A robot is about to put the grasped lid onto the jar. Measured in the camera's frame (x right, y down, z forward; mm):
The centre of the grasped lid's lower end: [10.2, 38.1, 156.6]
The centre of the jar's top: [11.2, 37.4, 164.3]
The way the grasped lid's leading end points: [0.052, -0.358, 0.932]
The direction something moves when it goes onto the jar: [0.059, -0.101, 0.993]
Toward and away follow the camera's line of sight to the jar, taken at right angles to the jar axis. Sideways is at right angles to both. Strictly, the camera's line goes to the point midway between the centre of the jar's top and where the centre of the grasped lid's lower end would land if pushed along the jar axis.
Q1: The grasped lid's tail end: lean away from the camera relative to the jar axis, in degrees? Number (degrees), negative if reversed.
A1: 15
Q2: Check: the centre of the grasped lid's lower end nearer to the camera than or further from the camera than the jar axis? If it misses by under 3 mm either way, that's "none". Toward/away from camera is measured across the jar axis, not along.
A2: none
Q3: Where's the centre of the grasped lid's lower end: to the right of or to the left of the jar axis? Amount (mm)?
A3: 0.6 mm left
